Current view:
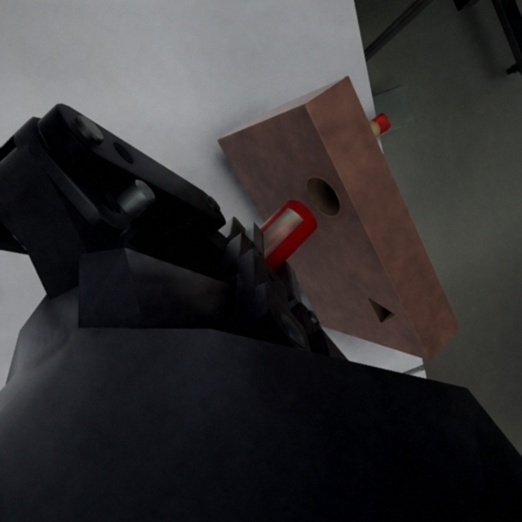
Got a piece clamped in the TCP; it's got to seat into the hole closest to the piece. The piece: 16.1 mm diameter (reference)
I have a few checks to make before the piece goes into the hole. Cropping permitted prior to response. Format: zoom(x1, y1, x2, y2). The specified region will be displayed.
zoom(210, 140, 360, 290)
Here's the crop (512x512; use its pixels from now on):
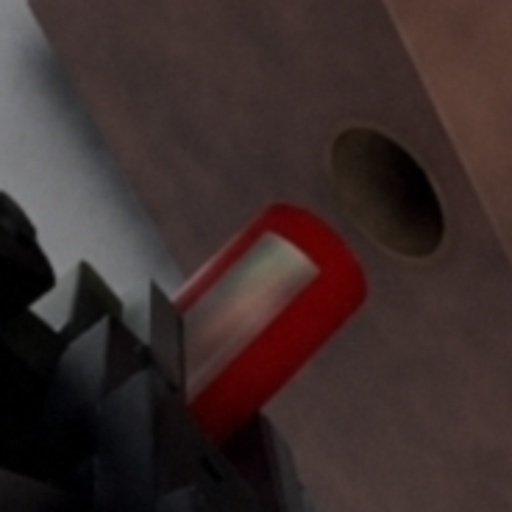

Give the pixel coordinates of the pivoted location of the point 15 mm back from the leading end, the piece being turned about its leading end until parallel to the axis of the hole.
[222, 327]

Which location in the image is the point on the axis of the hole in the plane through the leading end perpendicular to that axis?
[318, 246]

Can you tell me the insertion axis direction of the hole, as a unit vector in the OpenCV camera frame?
[0.73, -0.58, 0.36]

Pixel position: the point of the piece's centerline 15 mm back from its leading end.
[231, 338]

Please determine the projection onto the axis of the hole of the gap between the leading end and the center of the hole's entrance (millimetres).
11.6

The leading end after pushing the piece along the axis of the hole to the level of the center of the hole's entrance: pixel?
[381, 203]

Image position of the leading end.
[314, 255]

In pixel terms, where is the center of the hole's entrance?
[386, 193]

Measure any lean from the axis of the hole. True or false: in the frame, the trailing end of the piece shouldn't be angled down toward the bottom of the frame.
True

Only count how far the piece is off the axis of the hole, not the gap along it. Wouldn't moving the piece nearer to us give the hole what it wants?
Yes

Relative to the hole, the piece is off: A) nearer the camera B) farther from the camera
B
